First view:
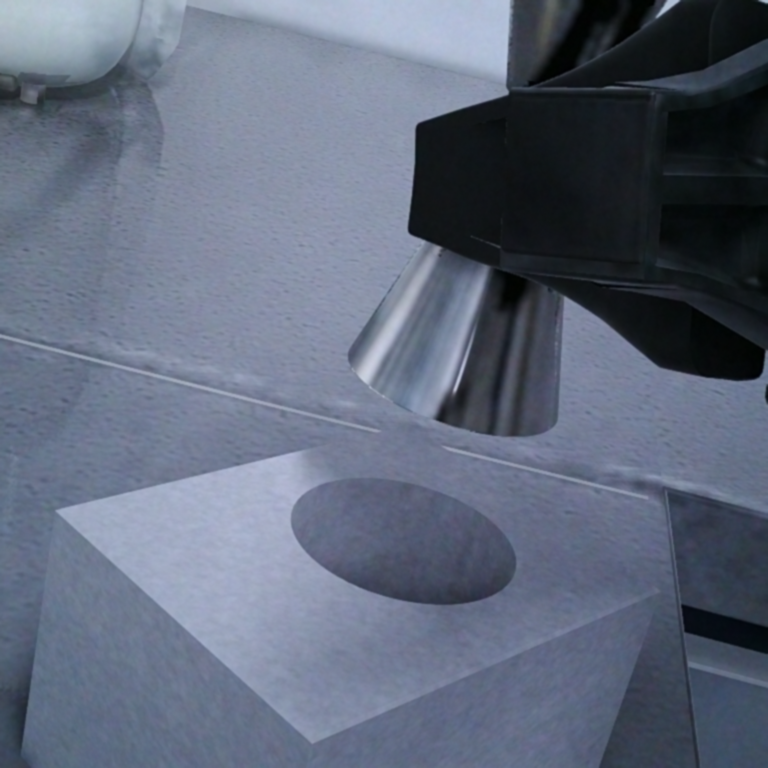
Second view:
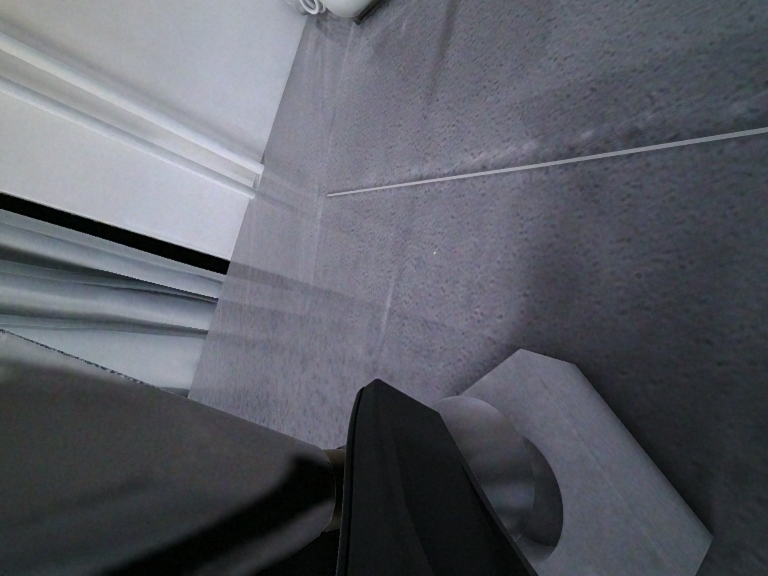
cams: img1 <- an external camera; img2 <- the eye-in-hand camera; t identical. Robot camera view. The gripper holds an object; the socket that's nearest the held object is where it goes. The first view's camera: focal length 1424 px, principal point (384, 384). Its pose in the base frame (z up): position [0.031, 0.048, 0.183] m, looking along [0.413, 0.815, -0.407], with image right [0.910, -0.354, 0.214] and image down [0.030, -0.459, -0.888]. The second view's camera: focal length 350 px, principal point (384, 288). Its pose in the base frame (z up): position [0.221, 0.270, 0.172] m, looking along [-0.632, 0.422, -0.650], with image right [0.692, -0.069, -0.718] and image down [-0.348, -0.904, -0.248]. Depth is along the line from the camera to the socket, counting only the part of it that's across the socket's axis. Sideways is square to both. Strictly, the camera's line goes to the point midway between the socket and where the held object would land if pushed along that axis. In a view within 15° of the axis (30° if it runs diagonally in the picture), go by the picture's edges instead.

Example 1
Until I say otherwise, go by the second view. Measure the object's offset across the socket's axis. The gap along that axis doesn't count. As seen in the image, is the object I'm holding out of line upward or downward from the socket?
upward
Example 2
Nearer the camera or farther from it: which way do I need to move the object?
Farther from it.
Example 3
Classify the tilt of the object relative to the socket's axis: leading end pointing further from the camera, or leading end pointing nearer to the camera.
Further
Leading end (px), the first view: (452, 384)
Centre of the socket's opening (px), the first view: (404, 537)
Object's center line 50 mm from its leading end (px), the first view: (537, 132)
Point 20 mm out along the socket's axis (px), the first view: (428, 445)
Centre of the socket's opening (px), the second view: (496, 490)
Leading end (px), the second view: (462, 469)
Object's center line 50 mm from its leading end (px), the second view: (332, 487)
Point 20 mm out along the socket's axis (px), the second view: (464, 499)
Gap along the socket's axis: 2.83 cm
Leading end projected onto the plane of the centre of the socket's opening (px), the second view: (509, 462)
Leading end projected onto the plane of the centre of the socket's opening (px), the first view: (419, 512)
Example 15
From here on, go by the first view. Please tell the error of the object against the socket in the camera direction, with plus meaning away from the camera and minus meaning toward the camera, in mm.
+10.9 mm
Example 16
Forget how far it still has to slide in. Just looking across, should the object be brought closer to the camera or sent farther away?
closer
